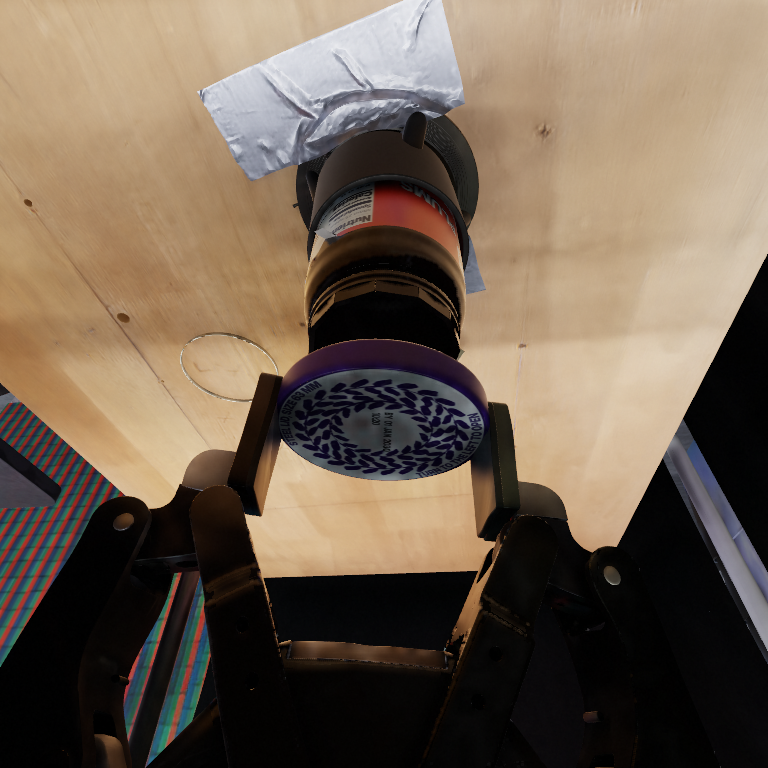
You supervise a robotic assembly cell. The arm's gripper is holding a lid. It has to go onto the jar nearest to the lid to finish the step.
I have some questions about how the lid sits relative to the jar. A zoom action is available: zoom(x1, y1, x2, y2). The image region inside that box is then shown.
zoom(260, 90, 690, 520)
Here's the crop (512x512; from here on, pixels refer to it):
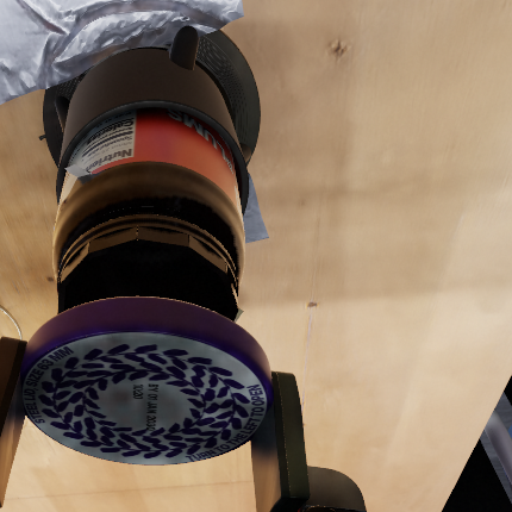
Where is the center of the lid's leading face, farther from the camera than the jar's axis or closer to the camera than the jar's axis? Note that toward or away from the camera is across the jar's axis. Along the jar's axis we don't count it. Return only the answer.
closer
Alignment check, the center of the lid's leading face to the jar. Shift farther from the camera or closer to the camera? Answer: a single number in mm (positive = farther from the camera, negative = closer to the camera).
10
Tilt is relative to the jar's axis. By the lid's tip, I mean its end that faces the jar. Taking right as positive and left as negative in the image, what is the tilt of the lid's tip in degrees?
2°
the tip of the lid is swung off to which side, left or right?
right
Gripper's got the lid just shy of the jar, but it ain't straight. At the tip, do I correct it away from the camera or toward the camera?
Away
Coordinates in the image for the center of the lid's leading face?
(146, 378)
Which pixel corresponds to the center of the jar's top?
(147, 314)
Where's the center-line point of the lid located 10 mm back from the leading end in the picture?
(143, 410)
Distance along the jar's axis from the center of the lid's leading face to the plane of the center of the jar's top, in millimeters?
36 mm
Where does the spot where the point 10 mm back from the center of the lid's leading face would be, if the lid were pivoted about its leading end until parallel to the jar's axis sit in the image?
(145, 408)
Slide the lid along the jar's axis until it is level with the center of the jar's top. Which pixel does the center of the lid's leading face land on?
(148, 291)
